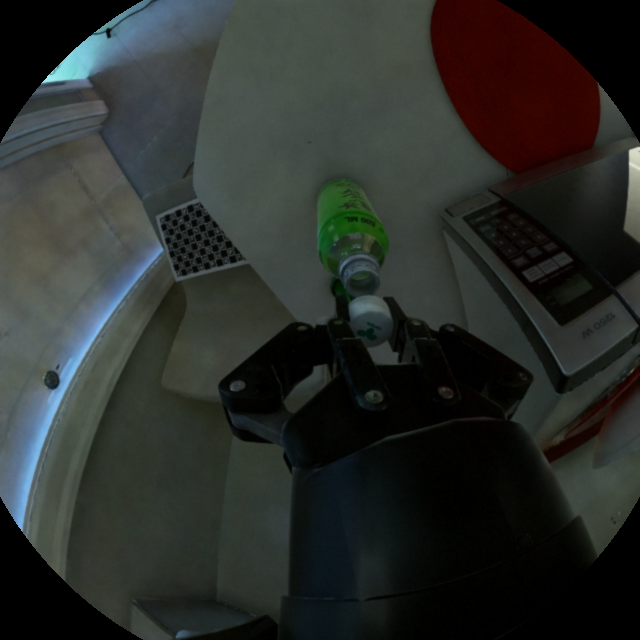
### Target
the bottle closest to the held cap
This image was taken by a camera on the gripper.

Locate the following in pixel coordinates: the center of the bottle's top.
[362, 285]
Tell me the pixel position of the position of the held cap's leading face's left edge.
[344, 318]
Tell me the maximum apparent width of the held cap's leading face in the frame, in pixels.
46
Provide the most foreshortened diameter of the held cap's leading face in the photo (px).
36
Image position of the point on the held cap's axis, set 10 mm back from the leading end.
[368, 323]
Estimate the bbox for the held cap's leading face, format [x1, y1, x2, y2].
[343, 294, 388, 331]
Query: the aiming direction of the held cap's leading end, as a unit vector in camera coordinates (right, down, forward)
[0.01, -0.61, 0.79]
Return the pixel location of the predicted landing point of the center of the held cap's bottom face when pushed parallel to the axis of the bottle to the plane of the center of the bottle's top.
[361, 289]
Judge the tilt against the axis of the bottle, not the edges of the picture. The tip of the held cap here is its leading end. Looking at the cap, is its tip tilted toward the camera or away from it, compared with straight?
away
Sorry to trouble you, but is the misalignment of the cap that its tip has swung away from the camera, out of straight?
Yes
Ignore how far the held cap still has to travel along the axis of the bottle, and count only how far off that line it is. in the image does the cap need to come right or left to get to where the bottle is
right
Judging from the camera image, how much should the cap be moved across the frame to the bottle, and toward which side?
1.7 mm toward the right
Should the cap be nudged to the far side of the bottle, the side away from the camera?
No
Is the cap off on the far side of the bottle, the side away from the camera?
Yes
